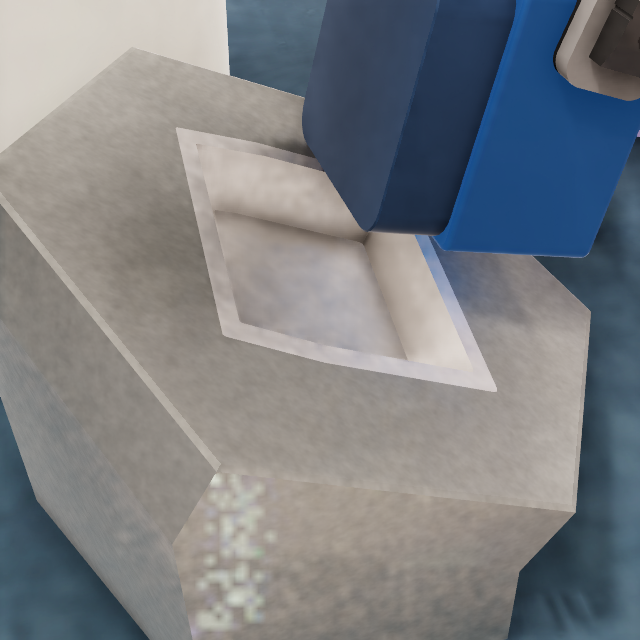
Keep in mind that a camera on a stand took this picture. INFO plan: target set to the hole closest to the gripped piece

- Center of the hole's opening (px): (329, 250)
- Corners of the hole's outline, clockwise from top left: (194, 137), (394, 190), (474, 372), (241, 330)
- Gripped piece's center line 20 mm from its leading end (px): (455, 118)
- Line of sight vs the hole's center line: 59°
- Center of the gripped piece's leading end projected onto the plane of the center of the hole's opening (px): (410, 227)

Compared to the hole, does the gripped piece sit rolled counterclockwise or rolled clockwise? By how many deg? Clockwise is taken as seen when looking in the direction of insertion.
0°

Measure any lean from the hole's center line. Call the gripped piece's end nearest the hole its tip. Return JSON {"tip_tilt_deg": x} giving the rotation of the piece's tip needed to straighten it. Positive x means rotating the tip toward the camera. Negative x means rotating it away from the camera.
{"tip_tilt_deg": -3}

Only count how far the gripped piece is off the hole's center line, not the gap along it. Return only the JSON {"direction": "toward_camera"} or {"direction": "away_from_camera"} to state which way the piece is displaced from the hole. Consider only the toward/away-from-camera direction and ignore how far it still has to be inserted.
{"direction": "away_from_camera"}

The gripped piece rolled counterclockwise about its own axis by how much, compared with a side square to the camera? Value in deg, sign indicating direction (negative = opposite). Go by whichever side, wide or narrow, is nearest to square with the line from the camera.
29

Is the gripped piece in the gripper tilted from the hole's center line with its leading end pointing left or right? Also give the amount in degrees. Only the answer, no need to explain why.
Right, 14°

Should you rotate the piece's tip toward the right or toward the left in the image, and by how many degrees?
Toward the left, 14°
